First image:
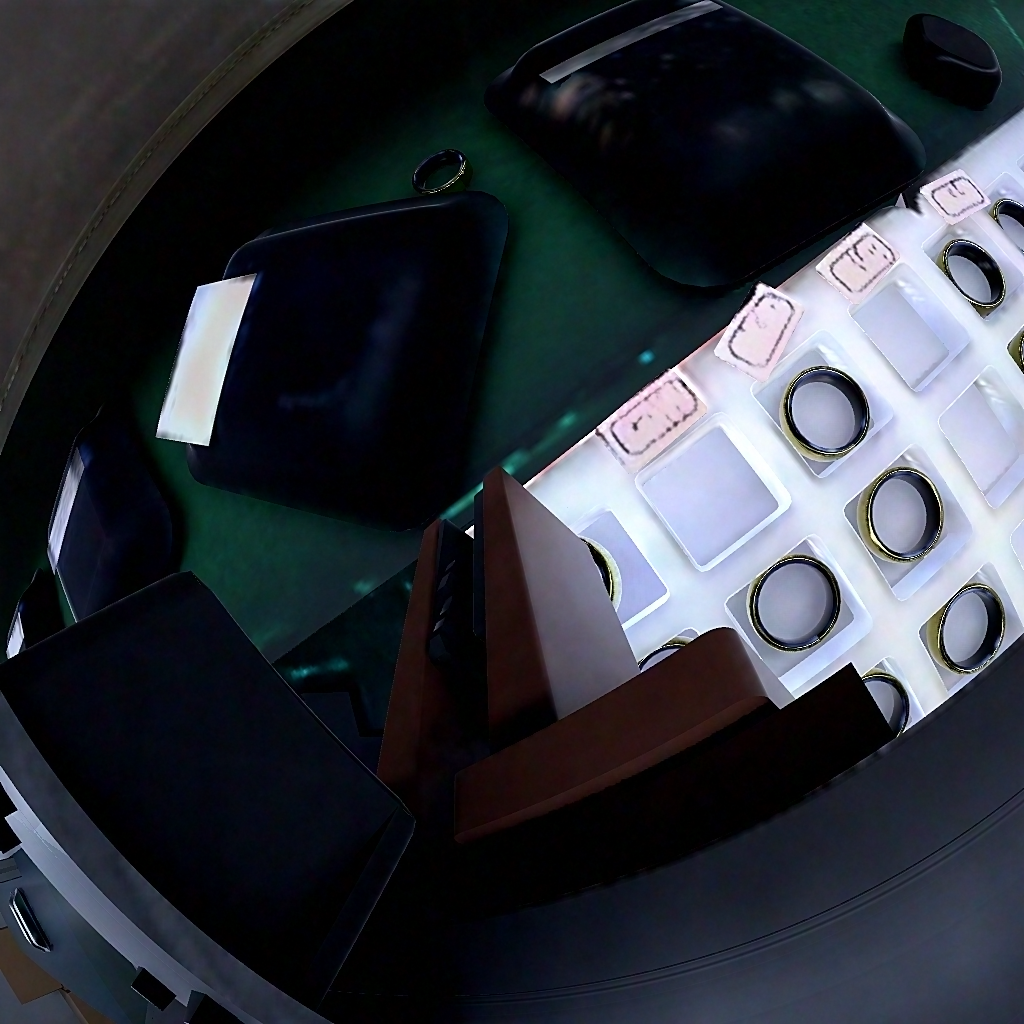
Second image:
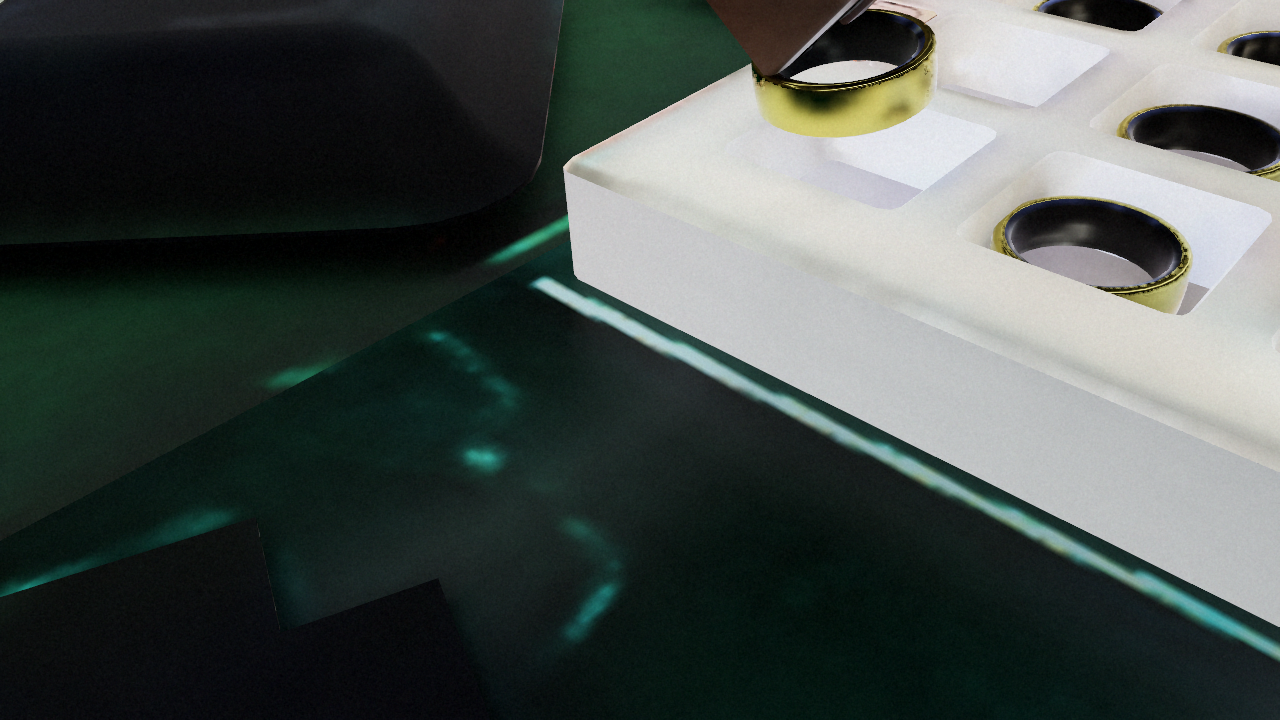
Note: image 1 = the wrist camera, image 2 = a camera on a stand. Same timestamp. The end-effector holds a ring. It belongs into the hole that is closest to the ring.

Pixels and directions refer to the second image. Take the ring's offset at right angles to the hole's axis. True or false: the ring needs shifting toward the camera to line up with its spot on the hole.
False
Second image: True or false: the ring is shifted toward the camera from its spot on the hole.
True
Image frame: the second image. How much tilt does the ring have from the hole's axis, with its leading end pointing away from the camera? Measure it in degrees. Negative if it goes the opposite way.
3
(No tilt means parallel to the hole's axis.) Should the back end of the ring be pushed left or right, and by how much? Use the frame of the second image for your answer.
Right, 7°
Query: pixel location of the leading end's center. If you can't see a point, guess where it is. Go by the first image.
(572, 587)
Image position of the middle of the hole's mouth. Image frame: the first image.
(591, 581)
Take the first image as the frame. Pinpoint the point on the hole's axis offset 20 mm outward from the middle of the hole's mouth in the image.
(572, 587)
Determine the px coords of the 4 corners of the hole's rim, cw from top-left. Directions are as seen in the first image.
(515, 567), (604, 500), (672, 595), (577, 660)
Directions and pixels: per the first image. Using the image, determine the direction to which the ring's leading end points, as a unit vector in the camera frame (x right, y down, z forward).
[0.46, 0.07, 0.89]
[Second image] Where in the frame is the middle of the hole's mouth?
(860, 140)
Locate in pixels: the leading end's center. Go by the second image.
(844, 96)
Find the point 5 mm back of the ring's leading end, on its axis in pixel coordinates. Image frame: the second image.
(842, 60)
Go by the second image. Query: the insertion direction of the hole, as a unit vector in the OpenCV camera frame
[0.05, 0.79, 0.62]
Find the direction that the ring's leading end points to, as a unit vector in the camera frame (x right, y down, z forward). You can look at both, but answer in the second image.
[0.17, 0.76, 0.63]
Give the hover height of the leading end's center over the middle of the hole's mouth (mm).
7 mm
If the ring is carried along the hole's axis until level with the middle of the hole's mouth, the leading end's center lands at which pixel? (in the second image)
(841, 146)
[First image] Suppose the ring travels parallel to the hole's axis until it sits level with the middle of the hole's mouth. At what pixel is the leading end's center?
(579, 585)
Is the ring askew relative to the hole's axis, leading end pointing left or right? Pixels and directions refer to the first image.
right
